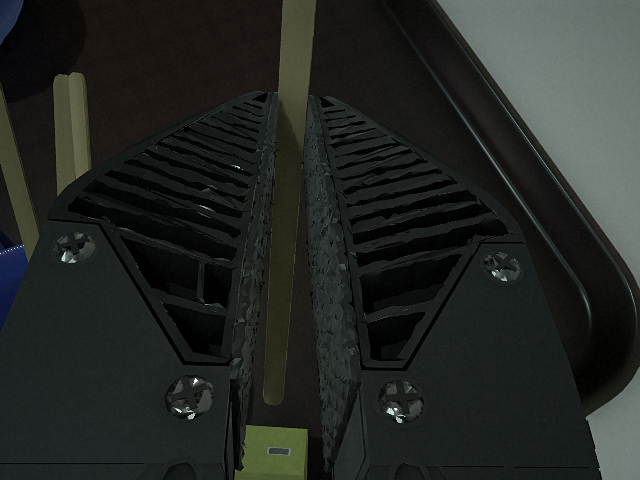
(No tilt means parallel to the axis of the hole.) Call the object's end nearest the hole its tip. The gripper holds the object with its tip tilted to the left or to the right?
The tip is tilted to the left.
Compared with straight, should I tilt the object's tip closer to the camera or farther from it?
Farther from the camera.
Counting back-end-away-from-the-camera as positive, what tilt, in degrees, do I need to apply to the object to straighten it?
-5 degrees
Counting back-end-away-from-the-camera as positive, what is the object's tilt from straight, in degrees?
5 degrees
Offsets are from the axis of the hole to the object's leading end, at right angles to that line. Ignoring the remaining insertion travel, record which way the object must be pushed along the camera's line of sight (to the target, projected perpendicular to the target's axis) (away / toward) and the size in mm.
Away, 1.4 mm
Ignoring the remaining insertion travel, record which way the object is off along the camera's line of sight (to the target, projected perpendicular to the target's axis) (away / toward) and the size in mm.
Toward, 1.4 mm
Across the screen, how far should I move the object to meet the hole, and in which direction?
1.1 mm to the right
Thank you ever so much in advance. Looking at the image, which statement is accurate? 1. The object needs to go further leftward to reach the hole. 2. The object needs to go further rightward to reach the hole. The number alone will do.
2
